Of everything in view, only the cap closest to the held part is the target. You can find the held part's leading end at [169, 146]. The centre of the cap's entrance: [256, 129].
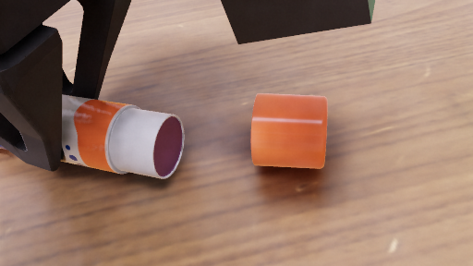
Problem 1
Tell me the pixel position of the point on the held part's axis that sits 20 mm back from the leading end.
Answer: [123, 138]
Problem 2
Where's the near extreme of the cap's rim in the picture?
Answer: [251, 128]
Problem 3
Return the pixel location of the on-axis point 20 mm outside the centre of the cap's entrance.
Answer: [205, 126]
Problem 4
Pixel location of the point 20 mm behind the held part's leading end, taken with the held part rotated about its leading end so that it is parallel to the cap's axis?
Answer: [120, 143]
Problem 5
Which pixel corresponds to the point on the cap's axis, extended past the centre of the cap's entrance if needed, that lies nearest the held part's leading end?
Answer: [178, 125]
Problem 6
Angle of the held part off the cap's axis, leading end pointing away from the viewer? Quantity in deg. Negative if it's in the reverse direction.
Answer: -6.0
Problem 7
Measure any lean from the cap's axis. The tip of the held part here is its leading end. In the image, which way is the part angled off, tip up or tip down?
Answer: Tip down
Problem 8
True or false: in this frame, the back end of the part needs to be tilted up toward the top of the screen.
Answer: False
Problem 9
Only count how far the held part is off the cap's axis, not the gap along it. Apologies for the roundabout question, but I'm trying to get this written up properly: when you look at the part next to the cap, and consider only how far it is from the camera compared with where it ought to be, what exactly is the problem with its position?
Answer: It's too close to the camera
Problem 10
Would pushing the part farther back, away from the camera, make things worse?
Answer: No
